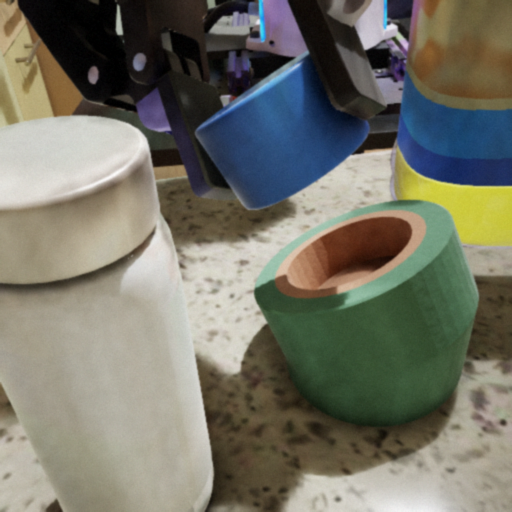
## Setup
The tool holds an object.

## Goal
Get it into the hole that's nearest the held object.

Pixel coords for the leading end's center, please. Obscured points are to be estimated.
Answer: (306, 169)
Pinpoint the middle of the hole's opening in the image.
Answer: (347, 250)
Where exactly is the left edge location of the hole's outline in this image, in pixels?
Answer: (286, 276)
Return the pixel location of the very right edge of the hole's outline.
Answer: (410, 223)
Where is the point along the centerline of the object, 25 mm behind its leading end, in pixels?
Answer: (258, 92)
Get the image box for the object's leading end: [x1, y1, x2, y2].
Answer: [246, 127, 371, 212]
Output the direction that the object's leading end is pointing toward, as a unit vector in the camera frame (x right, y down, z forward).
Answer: [0.55, 0.78, 0.29]
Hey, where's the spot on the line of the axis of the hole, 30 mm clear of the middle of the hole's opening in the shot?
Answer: (310, 168)
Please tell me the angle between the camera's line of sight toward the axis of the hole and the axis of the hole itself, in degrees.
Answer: 66.0 deg
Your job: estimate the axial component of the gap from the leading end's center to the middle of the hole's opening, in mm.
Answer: 33.2 mm
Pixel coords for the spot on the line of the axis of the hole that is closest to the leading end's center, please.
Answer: (306, 159)
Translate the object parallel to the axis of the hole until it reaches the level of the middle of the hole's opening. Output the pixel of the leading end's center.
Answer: (349, 265)
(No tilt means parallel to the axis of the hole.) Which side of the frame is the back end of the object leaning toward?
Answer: Left
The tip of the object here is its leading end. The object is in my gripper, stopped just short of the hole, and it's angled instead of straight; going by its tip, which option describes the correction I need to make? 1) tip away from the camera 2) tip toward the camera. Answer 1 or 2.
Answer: 1
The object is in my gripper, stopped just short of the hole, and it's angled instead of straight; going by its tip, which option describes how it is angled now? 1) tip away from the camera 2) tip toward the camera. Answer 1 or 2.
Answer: 2
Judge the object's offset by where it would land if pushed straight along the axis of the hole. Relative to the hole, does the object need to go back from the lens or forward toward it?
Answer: Back from the lens, 10.9 mm.
